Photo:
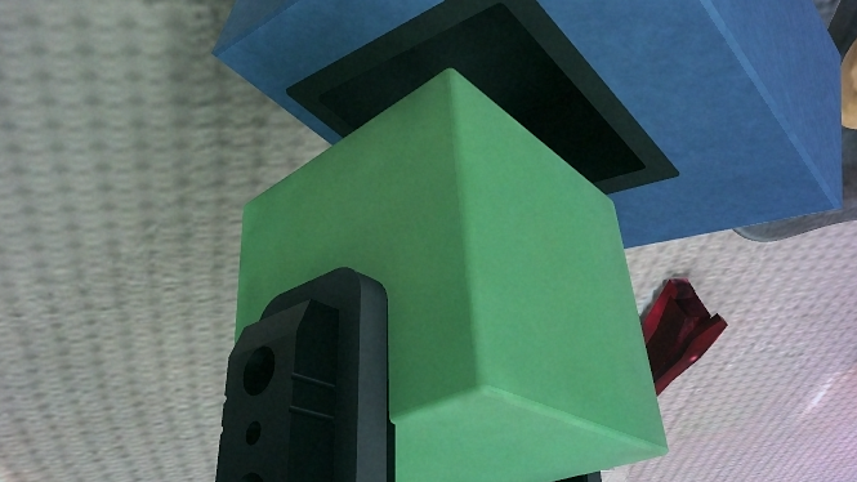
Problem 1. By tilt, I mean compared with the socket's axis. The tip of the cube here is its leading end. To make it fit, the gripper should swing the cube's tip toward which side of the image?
Right
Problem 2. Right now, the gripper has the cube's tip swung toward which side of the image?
Left
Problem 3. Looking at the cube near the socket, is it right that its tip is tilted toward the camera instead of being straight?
No
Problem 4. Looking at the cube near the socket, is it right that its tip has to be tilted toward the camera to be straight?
Yes
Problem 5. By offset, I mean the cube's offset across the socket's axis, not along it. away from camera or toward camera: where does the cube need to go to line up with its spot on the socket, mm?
away from camera, 8.6 mm
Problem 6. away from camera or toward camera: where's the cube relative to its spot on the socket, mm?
toward camera, 8.6 mm
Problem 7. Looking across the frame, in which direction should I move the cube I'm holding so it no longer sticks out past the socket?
To the right.
